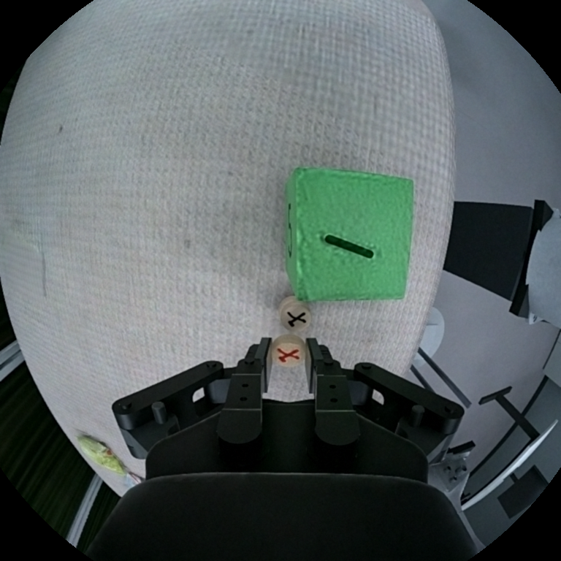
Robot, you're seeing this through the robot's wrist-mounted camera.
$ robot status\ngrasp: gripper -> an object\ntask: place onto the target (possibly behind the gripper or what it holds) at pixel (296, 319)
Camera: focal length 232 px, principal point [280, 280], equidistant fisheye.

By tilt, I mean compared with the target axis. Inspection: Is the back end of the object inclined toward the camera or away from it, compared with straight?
The back end is inclined 7° away from the camera.
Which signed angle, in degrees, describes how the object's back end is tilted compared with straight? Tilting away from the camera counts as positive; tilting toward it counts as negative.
+7°
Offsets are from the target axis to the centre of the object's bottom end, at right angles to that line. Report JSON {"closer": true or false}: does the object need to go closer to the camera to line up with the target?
{"closer": true}
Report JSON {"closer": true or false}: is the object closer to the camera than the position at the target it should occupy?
{"closer": false}
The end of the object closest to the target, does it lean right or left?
It leans right.
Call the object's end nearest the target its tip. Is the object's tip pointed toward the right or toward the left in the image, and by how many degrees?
Toward the right, 6°
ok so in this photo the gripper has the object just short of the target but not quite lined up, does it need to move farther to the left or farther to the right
farther to the right
